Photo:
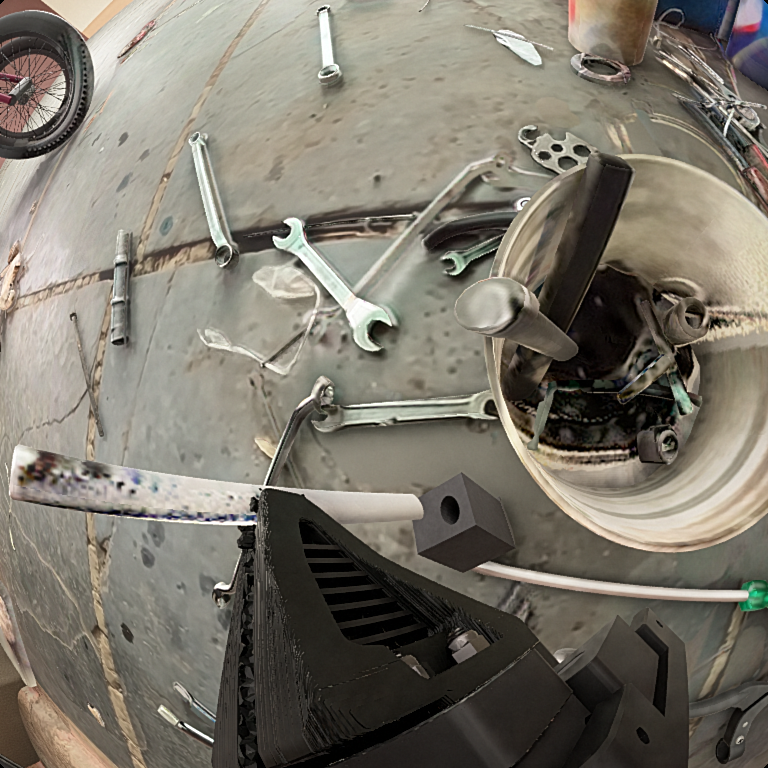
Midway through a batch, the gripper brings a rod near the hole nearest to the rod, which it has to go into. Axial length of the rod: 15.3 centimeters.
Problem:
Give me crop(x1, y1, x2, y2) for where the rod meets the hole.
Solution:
crop(300, 410, 470, 580)
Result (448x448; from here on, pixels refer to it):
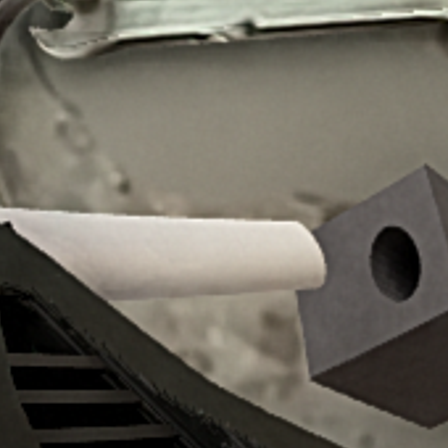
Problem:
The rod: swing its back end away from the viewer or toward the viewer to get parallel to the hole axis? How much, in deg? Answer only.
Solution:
17.3 degrees away
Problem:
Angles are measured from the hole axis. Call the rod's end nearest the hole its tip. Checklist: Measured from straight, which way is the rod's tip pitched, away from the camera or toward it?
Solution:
The tip is pitched 17.3° away from the camera.
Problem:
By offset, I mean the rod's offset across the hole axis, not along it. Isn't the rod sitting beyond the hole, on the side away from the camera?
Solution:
Yes
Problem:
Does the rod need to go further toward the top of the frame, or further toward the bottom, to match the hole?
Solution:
Further toward the top
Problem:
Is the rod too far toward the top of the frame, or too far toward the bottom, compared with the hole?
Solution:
Too far toward the bottom
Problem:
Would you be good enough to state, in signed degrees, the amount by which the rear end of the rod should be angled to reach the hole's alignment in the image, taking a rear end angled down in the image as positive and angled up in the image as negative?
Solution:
-16.1°
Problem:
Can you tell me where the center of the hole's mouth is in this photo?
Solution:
(394, 263)
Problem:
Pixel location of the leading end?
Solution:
(306, 254)
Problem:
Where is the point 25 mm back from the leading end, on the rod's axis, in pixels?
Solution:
(220, 256)
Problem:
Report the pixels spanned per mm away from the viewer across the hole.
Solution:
4.0
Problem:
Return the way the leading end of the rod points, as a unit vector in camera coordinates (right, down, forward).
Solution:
[0.60, 0.25, 0.76]
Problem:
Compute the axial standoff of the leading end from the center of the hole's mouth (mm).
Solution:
20.4
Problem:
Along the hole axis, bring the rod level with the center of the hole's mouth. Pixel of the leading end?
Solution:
(372, 291)
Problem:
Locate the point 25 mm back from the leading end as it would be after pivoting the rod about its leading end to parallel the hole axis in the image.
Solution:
(211, 197)
